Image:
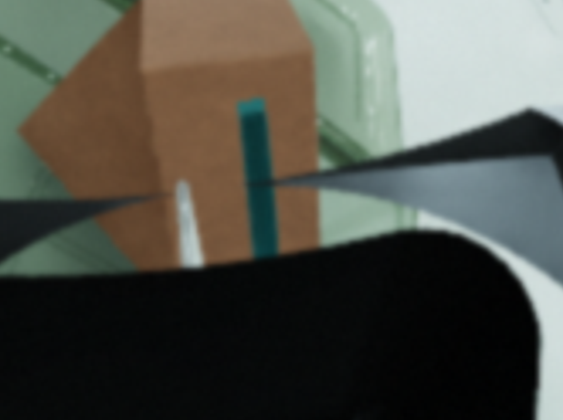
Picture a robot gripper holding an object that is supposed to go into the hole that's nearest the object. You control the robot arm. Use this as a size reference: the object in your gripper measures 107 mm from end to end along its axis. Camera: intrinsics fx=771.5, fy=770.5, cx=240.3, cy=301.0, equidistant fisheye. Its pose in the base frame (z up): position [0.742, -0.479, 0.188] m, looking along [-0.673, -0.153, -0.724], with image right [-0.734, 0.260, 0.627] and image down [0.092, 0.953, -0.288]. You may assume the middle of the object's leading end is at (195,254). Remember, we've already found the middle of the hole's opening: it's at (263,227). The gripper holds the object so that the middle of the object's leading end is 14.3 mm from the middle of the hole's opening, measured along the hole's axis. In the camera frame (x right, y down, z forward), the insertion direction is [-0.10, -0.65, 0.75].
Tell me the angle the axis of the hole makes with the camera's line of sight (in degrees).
36
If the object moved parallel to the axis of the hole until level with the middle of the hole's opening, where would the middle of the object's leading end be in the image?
(191,211)
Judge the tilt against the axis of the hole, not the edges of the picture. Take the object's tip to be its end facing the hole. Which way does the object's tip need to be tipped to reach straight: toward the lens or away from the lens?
Away from the lens, by 24°.
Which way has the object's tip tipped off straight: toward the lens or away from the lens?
Toward the lens, by 24°.
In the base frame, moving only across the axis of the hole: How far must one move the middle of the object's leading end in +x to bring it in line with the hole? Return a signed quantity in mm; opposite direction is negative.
-13.4
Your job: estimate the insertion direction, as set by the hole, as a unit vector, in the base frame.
[-0.49, -0.76, -0.42]
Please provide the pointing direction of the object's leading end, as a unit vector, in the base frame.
[-0.26, -0.96, -0.12]
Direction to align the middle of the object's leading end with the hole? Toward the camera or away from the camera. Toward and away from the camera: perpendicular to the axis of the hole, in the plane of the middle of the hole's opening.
away
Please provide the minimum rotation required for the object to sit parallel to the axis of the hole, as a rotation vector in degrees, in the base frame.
[18, -3, -16]
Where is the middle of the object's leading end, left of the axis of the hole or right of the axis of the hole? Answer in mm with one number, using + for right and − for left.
-14.0
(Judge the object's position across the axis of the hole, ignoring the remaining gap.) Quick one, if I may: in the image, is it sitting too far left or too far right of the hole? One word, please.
left
